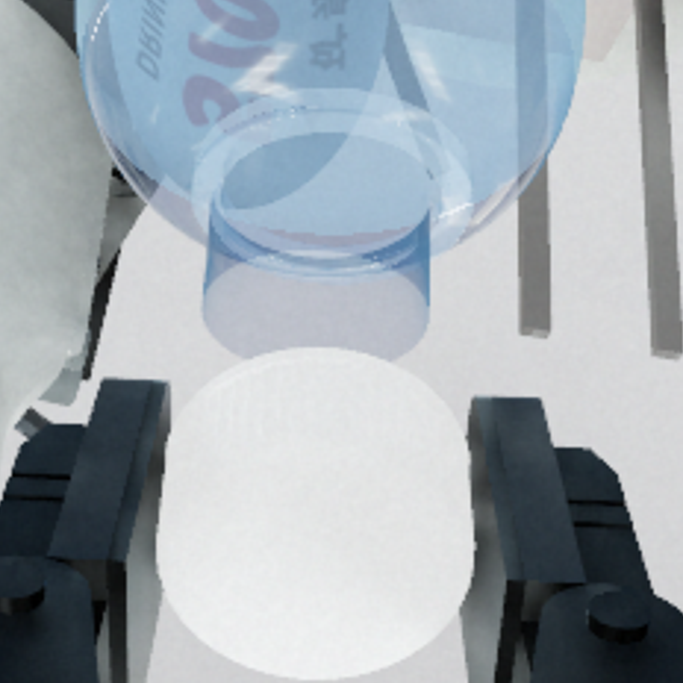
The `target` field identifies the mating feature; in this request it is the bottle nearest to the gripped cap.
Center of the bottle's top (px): (331, 206)
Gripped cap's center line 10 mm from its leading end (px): (315, 537)
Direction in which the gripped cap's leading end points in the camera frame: [0.03, -0.63, 0.78]
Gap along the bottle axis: 34.0 mm
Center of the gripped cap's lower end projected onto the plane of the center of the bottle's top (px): (329, 208)
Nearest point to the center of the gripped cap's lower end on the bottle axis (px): (318, 475)
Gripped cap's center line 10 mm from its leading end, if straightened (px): (312, 565)
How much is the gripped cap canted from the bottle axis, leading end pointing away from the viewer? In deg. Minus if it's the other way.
26
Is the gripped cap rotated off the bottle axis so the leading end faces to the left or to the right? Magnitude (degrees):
1° left
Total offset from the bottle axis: 0.5 mm
